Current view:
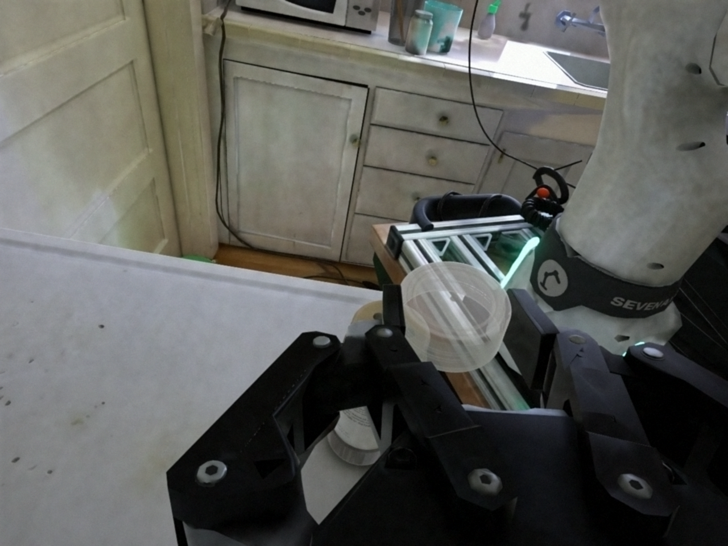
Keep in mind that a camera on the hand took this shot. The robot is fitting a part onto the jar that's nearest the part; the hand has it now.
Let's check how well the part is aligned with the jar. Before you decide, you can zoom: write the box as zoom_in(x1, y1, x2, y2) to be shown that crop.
zoom_in(280, 250, 540, 510)
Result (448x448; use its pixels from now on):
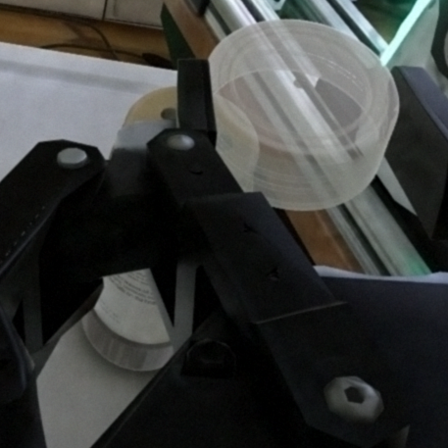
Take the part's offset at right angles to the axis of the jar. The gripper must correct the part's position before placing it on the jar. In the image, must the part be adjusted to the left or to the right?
To the left
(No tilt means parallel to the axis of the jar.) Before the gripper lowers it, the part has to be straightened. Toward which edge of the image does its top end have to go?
Right
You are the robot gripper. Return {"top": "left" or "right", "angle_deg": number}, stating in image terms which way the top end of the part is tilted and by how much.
{"top": "left", "angle_deg": 7}
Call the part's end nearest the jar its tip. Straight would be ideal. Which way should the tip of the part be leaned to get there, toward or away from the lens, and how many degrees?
Toward the lens, 5°
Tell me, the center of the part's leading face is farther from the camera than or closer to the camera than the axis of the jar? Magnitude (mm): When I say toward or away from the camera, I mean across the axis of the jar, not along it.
Closer, 13.3 mm
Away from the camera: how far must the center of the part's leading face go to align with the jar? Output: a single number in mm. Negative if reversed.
13.3
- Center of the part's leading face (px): [288, 132]
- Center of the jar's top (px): [192, 133]
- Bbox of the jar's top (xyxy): [124, 84, 259, 190]
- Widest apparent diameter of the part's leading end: 187 px
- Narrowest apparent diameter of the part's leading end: 139 px
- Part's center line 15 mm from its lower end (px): [298, 91]
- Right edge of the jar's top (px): [259, 158]
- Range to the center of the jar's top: 20.5 cm
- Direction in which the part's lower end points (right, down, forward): [-0.01, 0.72, 0.69]
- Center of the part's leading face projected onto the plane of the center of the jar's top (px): [260, 198]
